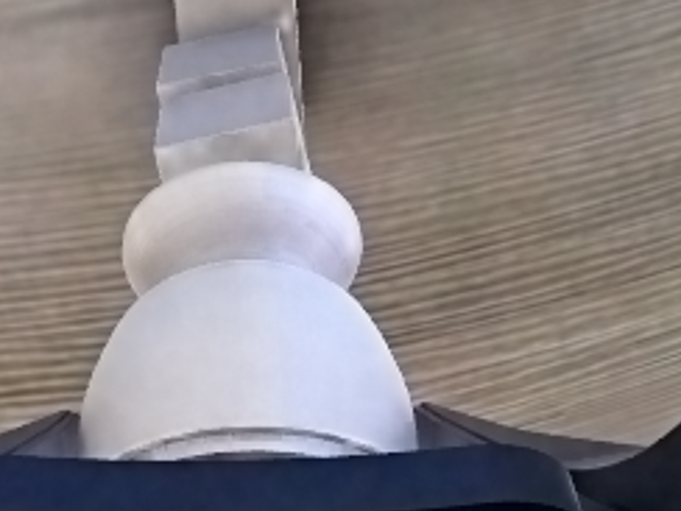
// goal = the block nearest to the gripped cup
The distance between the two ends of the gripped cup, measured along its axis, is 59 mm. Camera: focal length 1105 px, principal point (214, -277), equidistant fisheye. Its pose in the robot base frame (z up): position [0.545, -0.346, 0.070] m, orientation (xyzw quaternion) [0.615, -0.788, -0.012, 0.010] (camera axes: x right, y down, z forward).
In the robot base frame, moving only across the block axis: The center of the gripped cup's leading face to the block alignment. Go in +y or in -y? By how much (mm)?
+y, 1 mm
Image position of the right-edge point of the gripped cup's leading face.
(361, 241)
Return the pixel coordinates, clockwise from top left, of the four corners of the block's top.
(150, 151), (293, 118), (325, 243), (187, 273)
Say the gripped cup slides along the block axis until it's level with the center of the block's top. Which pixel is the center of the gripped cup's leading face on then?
(238, 166)
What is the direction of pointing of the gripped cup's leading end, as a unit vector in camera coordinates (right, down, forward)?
[0.00, -0.29, 0.96]
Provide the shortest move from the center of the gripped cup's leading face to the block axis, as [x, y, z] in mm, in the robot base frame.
[-7.2, 1.5, 0.0]
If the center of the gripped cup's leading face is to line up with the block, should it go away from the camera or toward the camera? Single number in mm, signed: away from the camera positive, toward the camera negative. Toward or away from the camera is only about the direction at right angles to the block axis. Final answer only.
7
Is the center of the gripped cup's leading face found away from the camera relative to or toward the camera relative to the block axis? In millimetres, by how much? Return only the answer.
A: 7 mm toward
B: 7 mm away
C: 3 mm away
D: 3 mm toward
A
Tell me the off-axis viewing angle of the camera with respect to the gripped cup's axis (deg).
44°
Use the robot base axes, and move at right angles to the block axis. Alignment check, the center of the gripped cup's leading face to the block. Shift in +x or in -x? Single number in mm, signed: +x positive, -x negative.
-7
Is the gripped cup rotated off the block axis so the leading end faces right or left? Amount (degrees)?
right, 1°
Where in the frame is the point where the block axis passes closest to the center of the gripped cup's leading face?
(243, 283)
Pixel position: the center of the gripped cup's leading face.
(242, 247)
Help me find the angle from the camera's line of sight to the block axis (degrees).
27°
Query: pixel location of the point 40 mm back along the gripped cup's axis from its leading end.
(246, 428)
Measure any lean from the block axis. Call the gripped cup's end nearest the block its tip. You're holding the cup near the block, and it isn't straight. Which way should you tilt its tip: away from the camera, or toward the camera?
away
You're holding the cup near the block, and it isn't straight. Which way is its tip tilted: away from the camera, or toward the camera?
toward
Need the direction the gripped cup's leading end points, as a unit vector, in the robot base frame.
[0.25, -0.06, -0.97]
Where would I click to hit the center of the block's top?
(239, 199)
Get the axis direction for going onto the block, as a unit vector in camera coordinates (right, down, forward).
[0.00, -0.03, 1.00]
